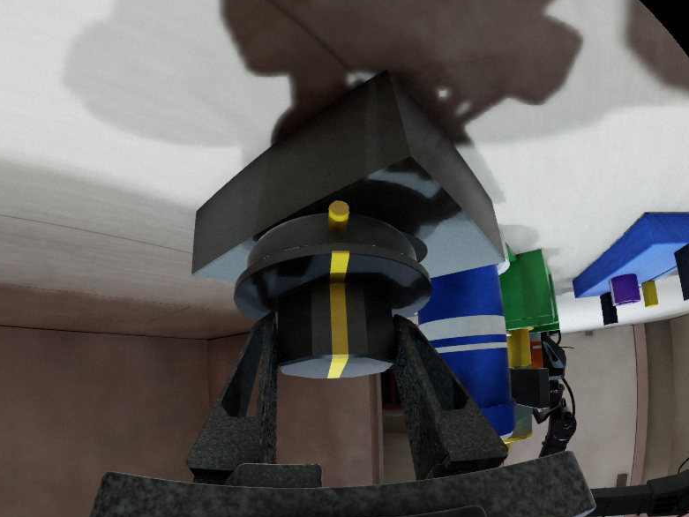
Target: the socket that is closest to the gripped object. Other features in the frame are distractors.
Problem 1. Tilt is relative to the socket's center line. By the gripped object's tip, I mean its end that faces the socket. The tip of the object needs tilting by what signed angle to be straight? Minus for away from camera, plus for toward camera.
+10°

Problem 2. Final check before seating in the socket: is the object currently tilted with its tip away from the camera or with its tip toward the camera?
It is tilted with its tip 10° away from the camera.

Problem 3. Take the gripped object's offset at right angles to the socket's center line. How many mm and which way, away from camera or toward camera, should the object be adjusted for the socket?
35.1 mm away from the camera.

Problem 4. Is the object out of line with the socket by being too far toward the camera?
Yes

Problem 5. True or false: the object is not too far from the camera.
True

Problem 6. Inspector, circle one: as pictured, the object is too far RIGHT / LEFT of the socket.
Left

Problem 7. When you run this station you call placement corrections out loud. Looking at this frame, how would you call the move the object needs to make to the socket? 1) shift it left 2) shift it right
2
